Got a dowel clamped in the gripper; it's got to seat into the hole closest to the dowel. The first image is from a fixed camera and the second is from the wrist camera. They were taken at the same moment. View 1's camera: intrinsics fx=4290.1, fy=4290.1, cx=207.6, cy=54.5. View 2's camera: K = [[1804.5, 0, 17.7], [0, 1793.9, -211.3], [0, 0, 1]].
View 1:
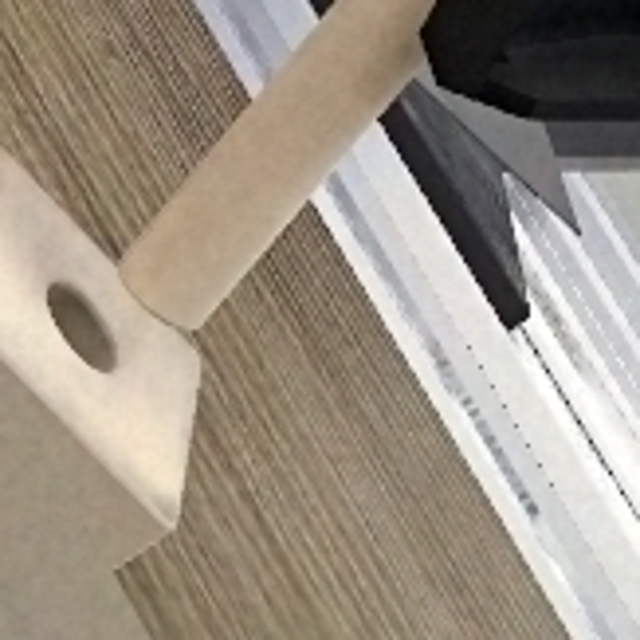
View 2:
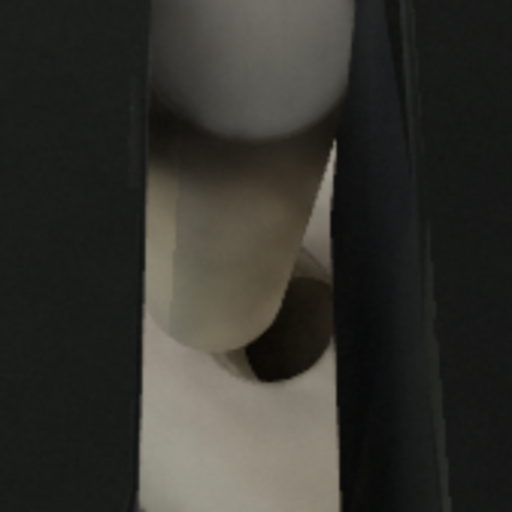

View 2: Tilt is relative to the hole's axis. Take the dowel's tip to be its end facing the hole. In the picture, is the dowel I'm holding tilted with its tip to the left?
Yes
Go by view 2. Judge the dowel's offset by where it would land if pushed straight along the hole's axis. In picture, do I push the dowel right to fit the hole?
Yes
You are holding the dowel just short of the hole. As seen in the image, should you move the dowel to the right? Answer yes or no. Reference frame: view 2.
Yes
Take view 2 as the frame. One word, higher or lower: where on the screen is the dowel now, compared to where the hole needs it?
higher
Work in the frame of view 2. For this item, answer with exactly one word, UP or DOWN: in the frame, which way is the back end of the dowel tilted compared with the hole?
UP
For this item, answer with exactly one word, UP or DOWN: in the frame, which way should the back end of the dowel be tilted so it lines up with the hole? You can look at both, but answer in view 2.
DOWN
